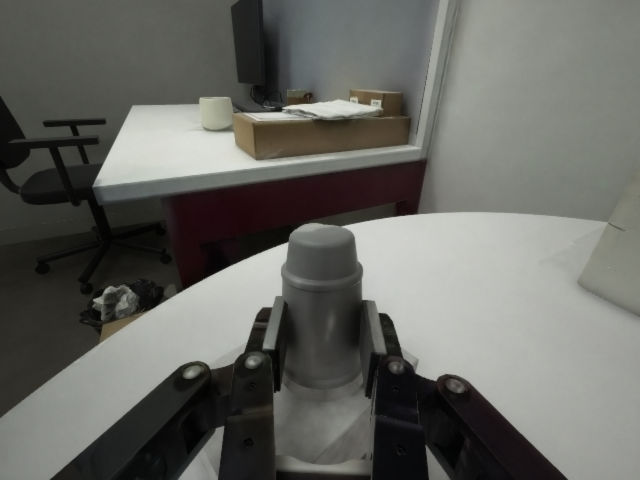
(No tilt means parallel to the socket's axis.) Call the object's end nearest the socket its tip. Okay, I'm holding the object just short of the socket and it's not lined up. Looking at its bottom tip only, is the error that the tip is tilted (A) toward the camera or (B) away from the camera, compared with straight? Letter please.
A

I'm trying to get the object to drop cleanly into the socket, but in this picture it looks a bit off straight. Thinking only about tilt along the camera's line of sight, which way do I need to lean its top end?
Toward the camera

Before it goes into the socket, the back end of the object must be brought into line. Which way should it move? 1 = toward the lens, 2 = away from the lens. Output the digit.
1

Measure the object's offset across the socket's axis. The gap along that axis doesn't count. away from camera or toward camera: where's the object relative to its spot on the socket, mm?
toward camera, 4.2 mm

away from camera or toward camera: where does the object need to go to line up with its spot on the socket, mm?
away from camera, 4.2 mm
